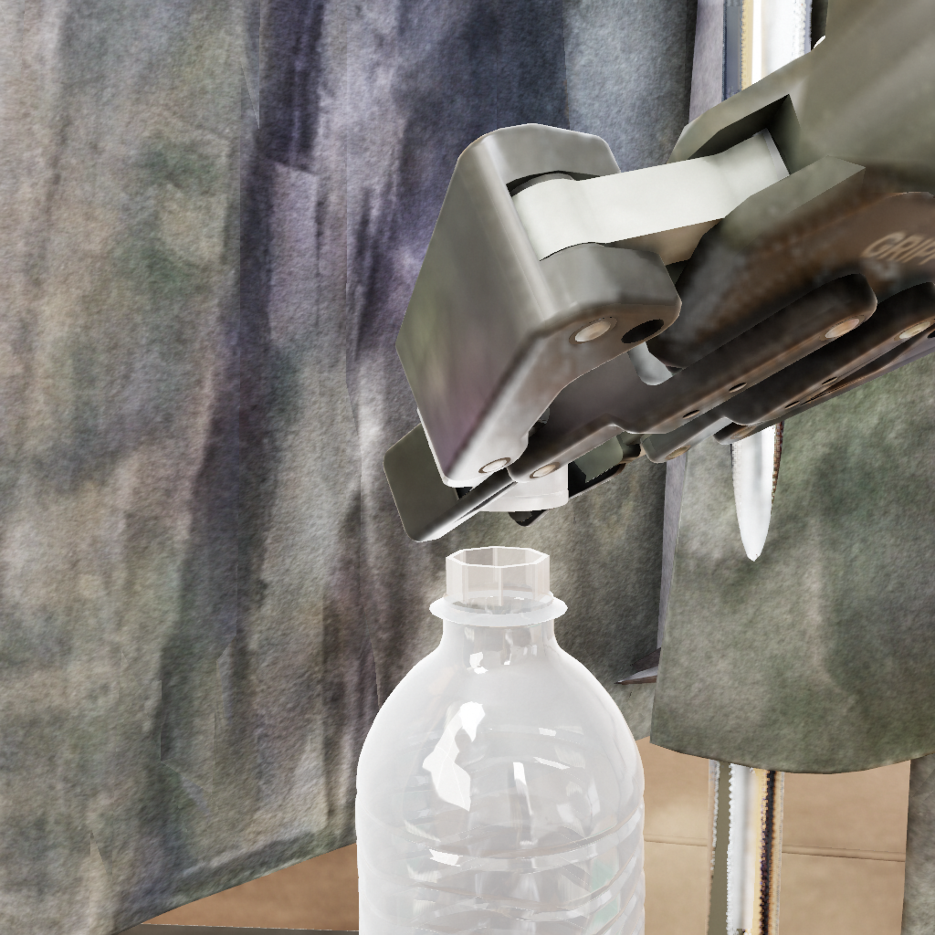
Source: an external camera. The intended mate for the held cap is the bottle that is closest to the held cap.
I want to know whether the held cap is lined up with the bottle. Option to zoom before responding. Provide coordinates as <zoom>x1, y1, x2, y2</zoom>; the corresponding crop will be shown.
<zoom>390, 390, 620, 620</zoom>
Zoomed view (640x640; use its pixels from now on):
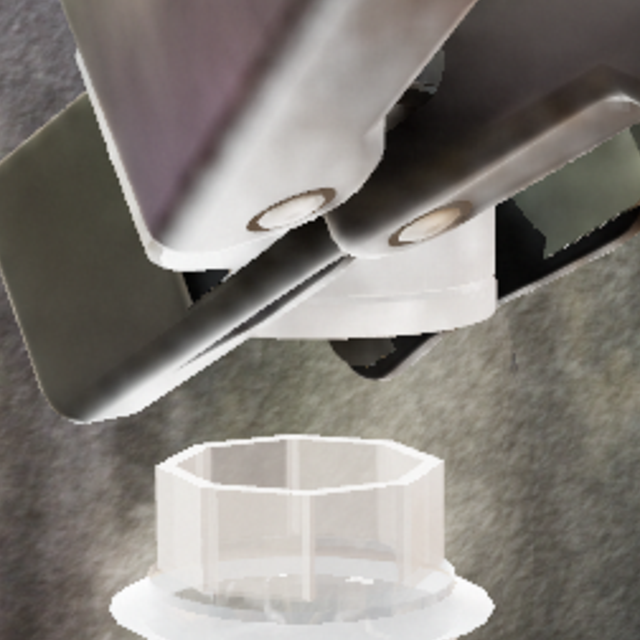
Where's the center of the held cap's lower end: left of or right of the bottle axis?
right
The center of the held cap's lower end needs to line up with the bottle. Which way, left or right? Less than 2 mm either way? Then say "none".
none
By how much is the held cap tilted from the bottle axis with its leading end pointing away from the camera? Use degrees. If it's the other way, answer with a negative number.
-1
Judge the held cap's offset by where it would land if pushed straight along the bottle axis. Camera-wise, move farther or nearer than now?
Farther
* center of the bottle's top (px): (298, 463)
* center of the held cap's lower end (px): (314, 310)
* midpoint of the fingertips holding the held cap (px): (190, 282)
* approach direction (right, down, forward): [0.01, 0.99, 0.12]
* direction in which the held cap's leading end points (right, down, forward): [0.01, 0.99, 0.11]
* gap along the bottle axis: 13.2 mm
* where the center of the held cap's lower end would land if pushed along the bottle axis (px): (315, 474)
